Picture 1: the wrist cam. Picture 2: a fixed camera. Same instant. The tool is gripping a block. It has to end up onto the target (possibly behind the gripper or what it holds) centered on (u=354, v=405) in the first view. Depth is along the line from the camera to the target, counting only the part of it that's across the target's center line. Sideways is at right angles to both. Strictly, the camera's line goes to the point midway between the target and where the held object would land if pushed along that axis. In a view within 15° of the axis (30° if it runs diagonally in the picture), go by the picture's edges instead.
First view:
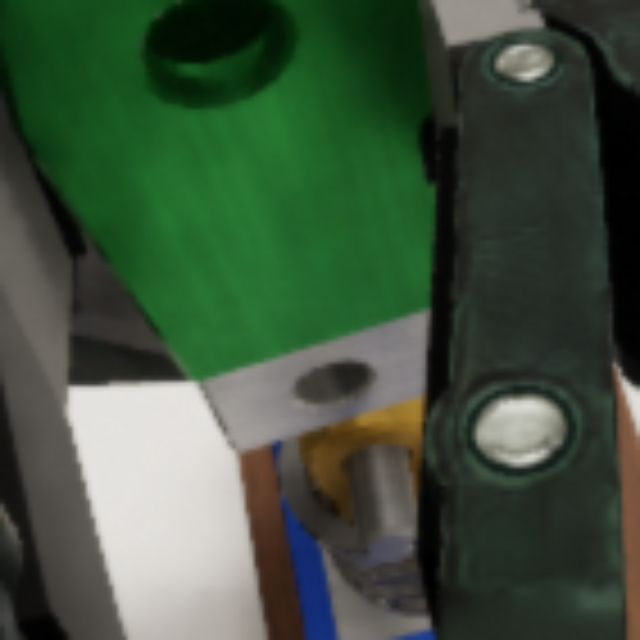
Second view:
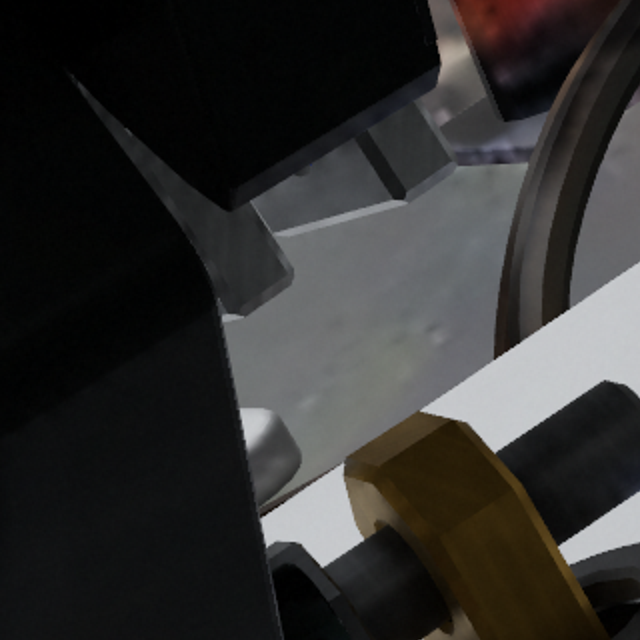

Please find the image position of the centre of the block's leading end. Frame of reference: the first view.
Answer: (323, 351)

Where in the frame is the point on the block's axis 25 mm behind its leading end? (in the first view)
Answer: (281, 230)

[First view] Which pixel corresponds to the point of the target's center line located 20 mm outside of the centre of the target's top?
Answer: (314, 331)

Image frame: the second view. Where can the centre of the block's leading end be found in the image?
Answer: (289, 260)

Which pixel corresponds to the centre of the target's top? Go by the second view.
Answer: (399, 437)

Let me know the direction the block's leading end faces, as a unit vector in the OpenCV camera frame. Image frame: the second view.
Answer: [0.51, 0.83, 0.23]

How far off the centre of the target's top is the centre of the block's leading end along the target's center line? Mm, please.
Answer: 14.8 mm

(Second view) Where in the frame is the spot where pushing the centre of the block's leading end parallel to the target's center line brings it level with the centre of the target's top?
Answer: (397, 440)

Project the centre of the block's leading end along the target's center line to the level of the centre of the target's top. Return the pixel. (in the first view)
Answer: (351, 404)

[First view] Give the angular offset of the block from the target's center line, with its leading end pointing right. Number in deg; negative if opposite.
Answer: -5

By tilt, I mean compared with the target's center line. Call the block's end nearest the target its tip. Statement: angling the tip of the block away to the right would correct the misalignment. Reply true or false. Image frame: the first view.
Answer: true

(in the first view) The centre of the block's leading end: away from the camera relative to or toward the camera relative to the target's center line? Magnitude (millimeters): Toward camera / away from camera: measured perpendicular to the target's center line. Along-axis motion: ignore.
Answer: 0.3 mm away

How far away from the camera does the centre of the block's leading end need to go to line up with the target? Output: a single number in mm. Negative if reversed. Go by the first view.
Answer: -0.3

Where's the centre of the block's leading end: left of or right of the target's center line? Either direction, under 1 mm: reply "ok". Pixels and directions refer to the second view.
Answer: ok
